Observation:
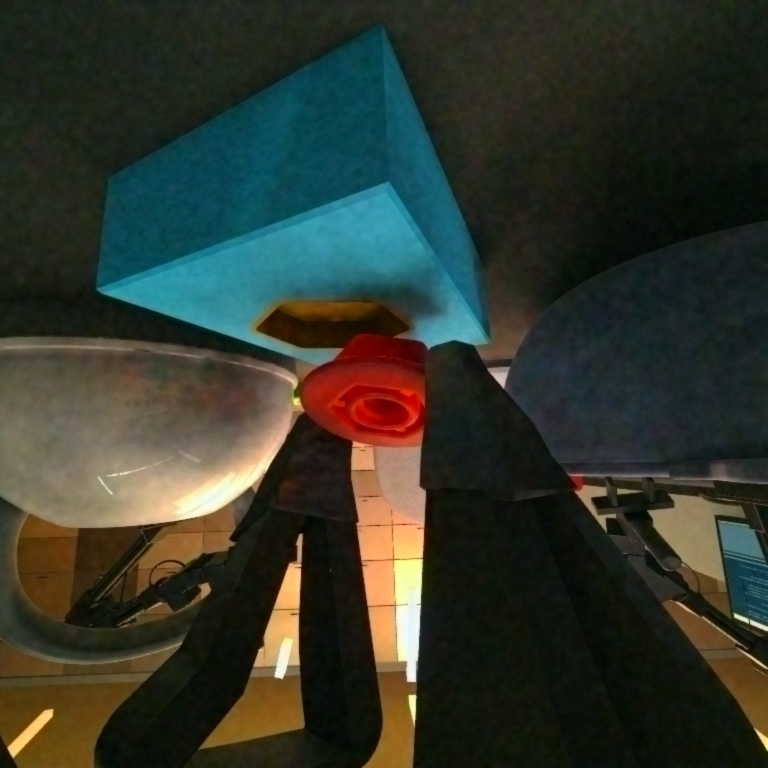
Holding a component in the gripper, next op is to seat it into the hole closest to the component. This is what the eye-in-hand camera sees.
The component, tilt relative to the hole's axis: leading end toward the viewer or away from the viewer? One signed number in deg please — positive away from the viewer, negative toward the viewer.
23
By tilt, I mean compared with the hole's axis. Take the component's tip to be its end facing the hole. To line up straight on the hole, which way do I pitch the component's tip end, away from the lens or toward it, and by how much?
Toward the lens, 23°
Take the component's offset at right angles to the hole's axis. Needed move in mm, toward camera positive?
7.4 mm
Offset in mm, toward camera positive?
-7.4 mm
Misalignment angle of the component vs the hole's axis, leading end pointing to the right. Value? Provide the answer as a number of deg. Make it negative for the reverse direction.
10
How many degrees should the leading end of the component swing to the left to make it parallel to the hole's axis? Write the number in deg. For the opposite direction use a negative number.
10
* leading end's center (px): [387, 369]
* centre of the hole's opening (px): [334, 329]
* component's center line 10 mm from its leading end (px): [382, 404]
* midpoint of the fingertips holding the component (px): [383, 378]
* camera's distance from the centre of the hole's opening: 8.3 cm
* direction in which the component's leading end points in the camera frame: [0.11, -0.82, 0.56]
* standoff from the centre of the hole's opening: 7.7 mm
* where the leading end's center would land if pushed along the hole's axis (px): [386, 338]
